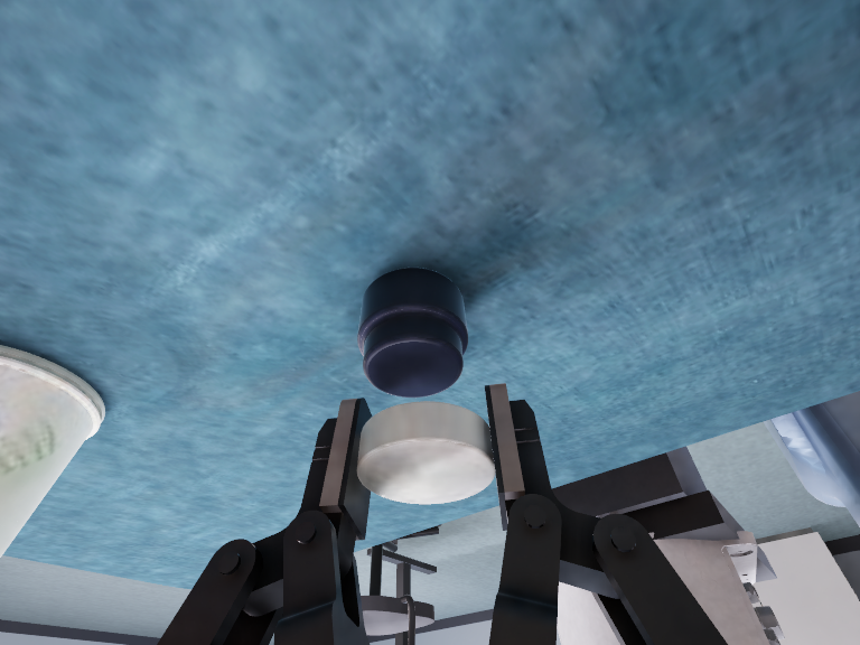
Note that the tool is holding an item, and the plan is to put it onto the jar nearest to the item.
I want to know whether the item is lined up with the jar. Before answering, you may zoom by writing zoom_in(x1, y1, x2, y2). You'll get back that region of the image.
zoom_in(320, 280, 580, 540)
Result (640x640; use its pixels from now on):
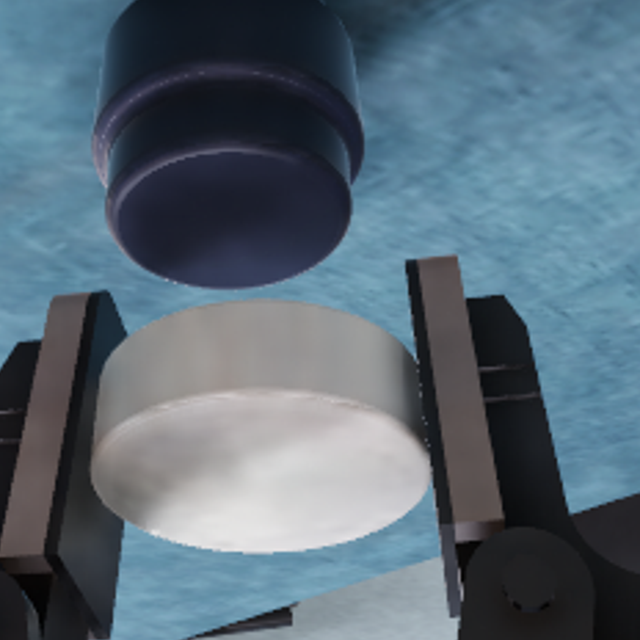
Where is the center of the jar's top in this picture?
(229, 225)
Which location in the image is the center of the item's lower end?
(261, 388)
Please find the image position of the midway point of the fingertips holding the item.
(263, 348)
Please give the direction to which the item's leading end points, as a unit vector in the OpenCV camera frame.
[-0.01, -0.71, 0.71]
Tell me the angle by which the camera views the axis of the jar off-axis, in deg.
52.5°
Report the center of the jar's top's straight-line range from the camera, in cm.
15.2 cm
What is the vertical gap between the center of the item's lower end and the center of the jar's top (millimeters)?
23.7 mm
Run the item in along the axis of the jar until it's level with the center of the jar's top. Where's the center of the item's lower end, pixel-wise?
(256, 236)
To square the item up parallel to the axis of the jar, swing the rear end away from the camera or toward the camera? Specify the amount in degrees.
Away, 1.3°
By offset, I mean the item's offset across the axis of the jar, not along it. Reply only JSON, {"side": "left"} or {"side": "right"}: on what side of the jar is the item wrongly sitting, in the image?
{"side": "right"}
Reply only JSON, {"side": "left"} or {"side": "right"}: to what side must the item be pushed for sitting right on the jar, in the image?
{"side": "left"}
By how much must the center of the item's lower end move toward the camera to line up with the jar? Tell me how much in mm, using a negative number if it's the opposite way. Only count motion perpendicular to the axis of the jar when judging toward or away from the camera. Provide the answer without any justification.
2.7
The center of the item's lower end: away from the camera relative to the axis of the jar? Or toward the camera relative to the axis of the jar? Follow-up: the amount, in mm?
Away, 2.7 mm
